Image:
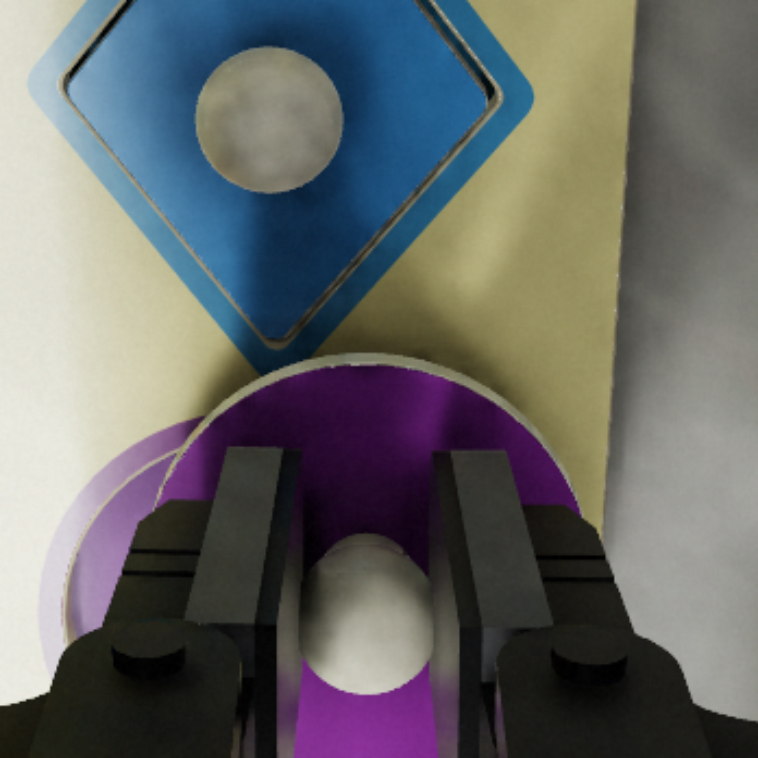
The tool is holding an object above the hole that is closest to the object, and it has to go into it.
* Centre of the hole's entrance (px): [274, 627]
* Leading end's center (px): [367, 563]
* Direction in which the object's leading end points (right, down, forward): [0.05, -0.16, 0.99]
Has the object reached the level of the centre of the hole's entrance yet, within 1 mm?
No
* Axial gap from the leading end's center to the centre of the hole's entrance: 0.77 cm
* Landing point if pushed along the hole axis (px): [368, 522]
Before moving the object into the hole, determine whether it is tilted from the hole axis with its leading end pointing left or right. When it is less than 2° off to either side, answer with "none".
none
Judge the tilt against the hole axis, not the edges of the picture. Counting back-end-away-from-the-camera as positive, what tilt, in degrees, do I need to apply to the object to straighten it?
6 degrees
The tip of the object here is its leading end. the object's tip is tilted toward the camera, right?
no
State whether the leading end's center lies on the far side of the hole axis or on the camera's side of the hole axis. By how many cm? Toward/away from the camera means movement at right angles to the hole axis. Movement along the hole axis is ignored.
Camera's side, 1.31 cm
